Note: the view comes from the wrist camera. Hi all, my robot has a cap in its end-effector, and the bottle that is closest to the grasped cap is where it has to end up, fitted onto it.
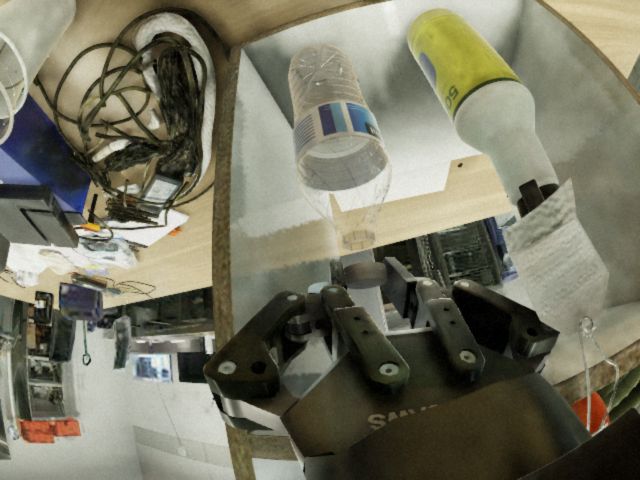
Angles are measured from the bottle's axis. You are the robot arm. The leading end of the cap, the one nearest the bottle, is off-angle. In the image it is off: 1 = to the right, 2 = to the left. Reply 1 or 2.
1

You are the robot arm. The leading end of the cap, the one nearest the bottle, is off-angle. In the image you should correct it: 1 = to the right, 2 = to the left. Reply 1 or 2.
2

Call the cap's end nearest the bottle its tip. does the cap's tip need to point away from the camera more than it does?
no
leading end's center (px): [363, 268]
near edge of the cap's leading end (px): [362, 262]
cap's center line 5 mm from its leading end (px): [364, 277]
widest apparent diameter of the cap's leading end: 44 px
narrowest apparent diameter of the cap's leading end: 13 px
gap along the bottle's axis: 0.015 m
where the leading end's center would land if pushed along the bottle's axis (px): [359, 244]
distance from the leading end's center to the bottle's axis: 0.000 m
